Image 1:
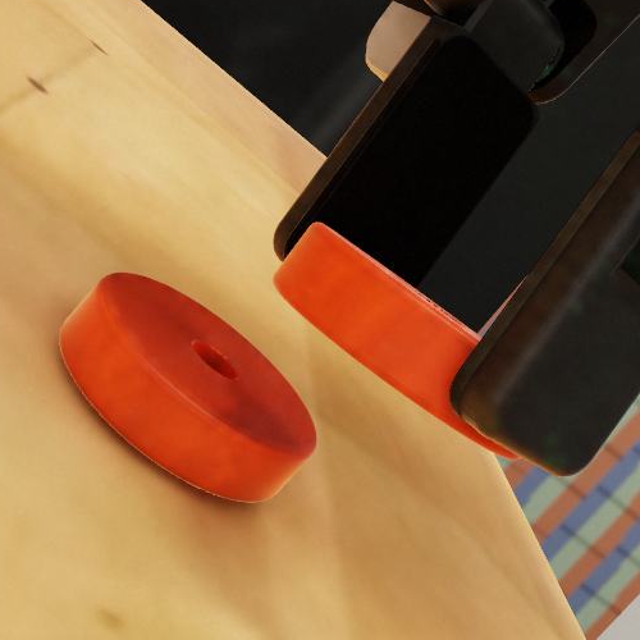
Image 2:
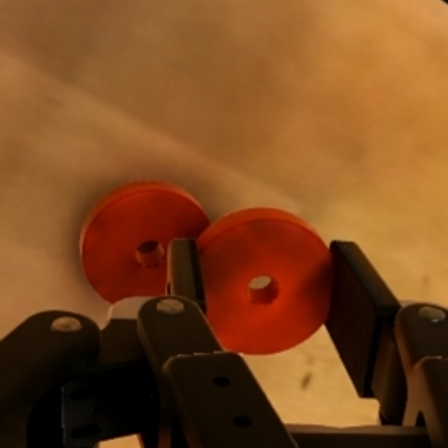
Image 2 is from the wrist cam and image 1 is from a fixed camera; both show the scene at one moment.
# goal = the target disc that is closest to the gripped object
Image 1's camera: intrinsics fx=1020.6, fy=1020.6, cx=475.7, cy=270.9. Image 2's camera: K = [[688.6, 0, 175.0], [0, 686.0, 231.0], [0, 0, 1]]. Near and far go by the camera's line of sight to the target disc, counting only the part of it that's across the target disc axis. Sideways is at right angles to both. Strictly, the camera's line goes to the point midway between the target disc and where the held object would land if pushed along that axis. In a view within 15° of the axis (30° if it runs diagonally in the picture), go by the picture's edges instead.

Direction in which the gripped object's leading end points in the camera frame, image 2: [-0.03, -0.36, 0.93]
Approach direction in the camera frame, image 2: [-0.18, -0.38, 0.91]
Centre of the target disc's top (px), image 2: x=150, y=254
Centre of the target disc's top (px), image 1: x=216, y=359
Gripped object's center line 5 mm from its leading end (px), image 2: x=260, y=283
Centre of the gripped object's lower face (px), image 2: x=257, y=274
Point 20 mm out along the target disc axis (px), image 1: x=311, y=251
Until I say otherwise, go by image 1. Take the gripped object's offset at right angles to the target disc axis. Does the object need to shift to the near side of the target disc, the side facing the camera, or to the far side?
far
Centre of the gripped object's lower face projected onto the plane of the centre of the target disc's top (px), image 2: x=237, y=245
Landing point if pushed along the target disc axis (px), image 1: x=293, y=482
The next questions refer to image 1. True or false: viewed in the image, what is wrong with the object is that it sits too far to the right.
True
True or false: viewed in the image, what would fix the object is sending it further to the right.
False
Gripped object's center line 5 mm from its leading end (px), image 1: x=419, y=337
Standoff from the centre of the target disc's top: 18.7 mm
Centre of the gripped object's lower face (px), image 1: x=394, y=370
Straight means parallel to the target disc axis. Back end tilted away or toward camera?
away
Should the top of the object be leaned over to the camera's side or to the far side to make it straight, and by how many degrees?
To the camera's side, 6.9 degrees.
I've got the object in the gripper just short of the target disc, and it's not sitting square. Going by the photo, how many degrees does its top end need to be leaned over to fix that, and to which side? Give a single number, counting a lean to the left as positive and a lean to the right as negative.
-5.3°
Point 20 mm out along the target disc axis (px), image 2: x=162, y=287
